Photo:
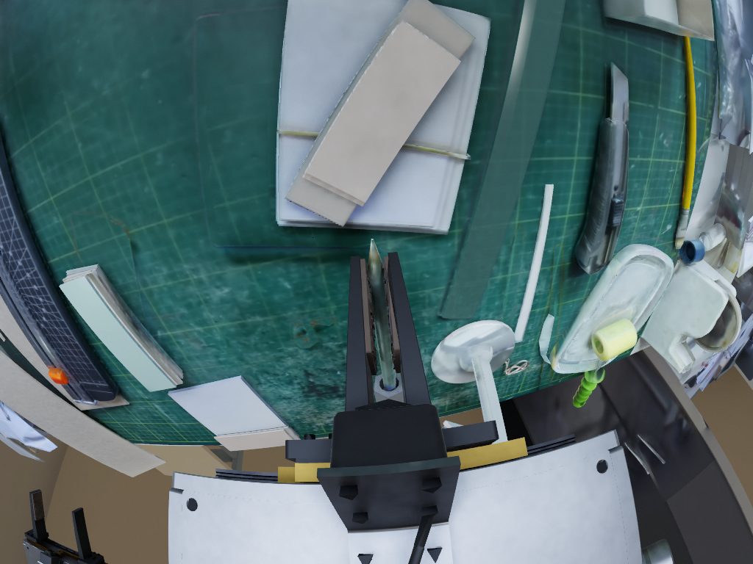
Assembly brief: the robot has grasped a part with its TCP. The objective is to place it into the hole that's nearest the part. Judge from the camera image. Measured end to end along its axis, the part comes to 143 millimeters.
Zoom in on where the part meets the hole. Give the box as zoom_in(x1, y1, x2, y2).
zoom_in(340, 330, 440, 430)
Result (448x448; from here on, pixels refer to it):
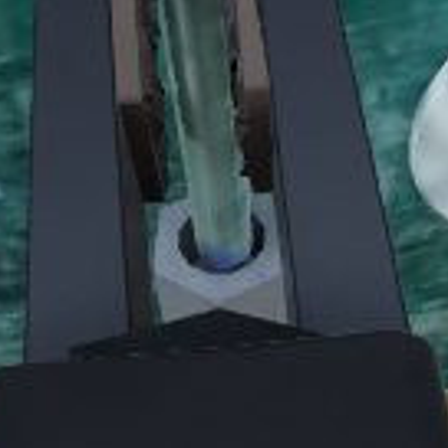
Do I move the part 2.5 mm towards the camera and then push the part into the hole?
Not yet. That move goes the wrong way. Swing the part's rear end 11° away from the camera, pivoting on its leading end. Shift the part 2.5 mm away from the camera. Then guide it straight in.
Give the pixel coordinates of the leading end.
(224, 245)
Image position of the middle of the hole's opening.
(221, 238)
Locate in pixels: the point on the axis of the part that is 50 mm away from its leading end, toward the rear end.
(207, 103)
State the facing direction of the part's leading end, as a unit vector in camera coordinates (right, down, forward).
[0.08, 0.67, 0.74]
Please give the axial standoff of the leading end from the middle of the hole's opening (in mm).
1.2 mm
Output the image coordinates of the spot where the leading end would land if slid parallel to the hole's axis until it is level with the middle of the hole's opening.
(225, 249)
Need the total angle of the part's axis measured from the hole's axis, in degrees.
11°
